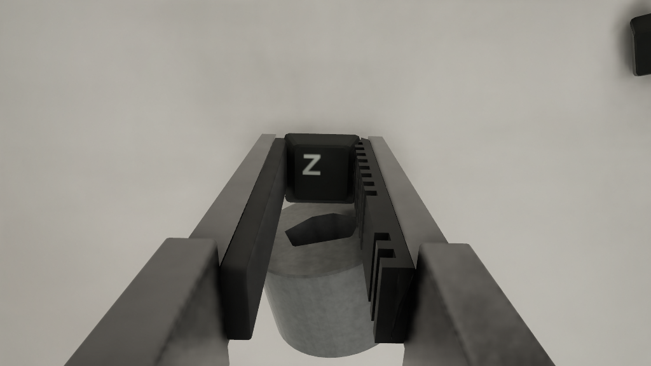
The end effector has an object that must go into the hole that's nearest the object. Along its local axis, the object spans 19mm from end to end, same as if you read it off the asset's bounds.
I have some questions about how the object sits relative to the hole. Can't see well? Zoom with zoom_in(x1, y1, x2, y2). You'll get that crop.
zoom_in(240, 120, 430, 310)
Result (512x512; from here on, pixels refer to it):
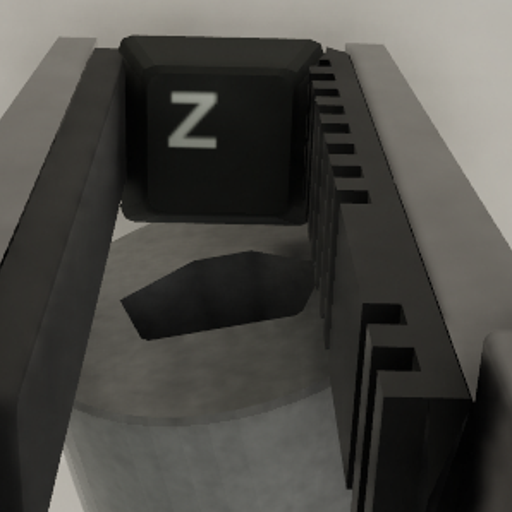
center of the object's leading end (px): x=217, y=229
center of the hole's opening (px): x=221, y=289
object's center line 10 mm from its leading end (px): x=219, y=131
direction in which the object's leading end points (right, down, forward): [-0.02, 0.92, 0.39]
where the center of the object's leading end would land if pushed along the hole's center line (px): x=223, y=254
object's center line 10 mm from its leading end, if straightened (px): x=194, y=135
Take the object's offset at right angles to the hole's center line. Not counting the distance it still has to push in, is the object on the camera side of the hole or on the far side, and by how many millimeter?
On the far side, 6 mm.
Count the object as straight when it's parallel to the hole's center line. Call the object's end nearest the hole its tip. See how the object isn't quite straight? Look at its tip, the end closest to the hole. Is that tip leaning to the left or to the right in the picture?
Left
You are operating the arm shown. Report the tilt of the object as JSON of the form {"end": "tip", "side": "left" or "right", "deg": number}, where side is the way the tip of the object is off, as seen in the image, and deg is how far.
{"end": "tip", "side": "left", "deg": 13}
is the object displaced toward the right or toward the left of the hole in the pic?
toward the right
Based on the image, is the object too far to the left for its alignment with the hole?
No
